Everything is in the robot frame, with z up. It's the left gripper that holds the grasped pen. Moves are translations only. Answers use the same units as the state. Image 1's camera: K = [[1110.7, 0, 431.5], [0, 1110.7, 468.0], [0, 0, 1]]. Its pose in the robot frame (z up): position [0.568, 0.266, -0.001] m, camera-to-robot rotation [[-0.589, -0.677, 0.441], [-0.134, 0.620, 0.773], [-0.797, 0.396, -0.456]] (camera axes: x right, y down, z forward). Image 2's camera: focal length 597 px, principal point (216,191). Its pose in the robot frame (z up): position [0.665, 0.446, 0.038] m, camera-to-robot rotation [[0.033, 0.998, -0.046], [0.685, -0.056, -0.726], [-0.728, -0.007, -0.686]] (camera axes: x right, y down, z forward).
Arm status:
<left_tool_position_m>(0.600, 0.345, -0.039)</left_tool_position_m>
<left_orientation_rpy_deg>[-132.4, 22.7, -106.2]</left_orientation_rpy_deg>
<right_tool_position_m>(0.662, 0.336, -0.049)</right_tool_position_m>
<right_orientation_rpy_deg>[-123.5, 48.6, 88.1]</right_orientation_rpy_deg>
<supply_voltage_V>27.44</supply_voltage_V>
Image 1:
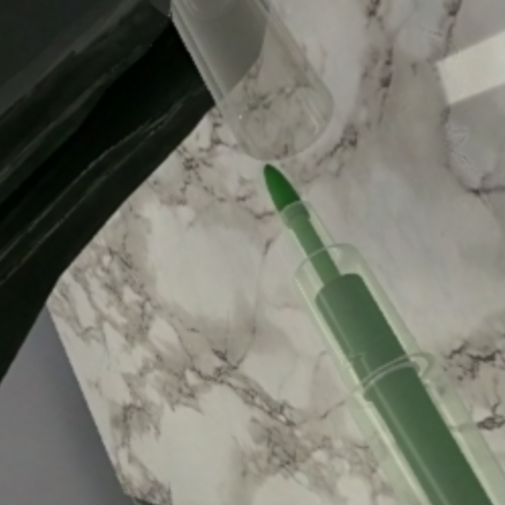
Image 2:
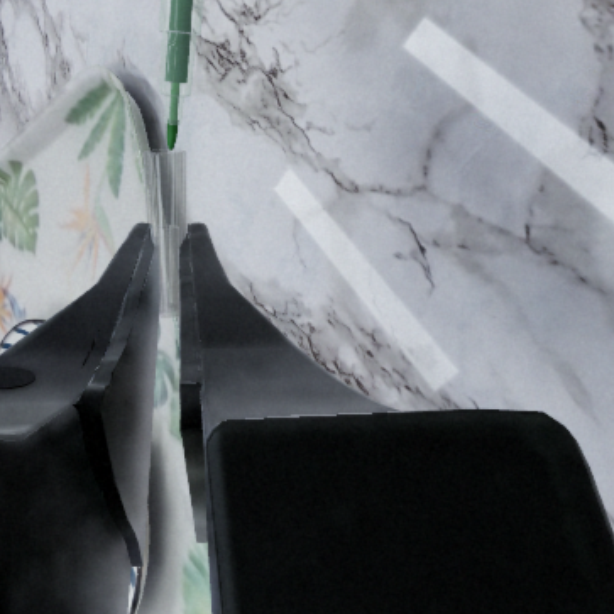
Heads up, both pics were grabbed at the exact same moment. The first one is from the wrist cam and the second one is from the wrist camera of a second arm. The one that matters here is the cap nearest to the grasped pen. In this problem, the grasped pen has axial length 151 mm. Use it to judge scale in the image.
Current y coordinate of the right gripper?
0.336
